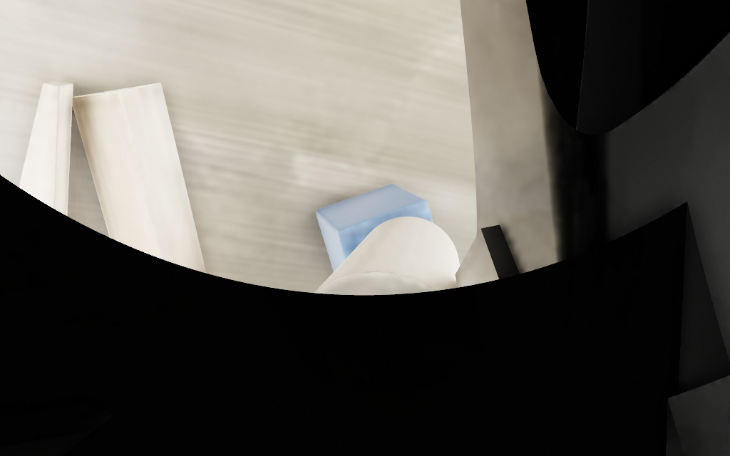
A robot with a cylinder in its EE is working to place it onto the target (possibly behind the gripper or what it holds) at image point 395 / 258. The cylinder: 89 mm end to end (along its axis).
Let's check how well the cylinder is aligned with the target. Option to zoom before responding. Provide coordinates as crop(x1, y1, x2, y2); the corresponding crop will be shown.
crop(260, 90, 560, 390)
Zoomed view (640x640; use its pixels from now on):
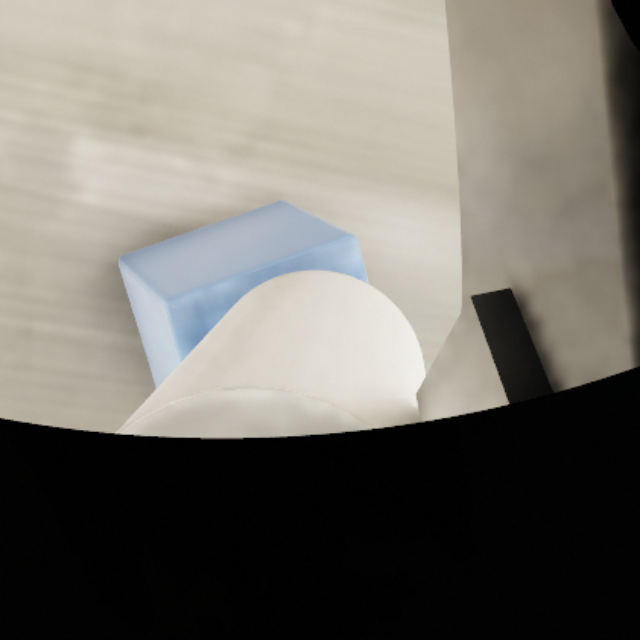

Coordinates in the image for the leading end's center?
[314, 378]

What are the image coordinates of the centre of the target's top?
[288, 361]

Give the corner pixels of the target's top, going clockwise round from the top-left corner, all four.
[164, 302], [359, 232], [403, 415], [218, 487]

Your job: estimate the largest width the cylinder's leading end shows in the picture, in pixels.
218 px

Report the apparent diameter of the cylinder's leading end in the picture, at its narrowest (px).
213 px

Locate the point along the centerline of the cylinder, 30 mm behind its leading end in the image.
[301, 423]

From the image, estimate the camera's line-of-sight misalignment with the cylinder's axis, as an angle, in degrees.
10.1°

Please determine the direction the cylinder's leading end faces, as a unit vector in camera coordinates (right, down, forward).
[0.12, -0.11, 0.99]

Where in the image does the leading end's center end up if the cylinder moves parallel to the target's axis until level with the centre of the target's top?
[289, 357]

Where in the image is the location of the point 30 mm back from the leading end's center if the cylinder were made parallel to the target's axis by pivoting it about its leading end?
[410, 454]

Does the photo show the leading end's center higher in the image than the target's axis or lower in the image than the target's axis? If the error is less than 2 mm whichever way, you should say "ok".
ok

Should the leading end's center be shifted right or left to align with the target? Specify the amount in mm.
Left, 0.1 mm

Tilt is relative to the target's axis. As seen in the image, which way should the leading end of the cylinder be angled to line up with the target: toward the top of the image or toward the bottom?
top
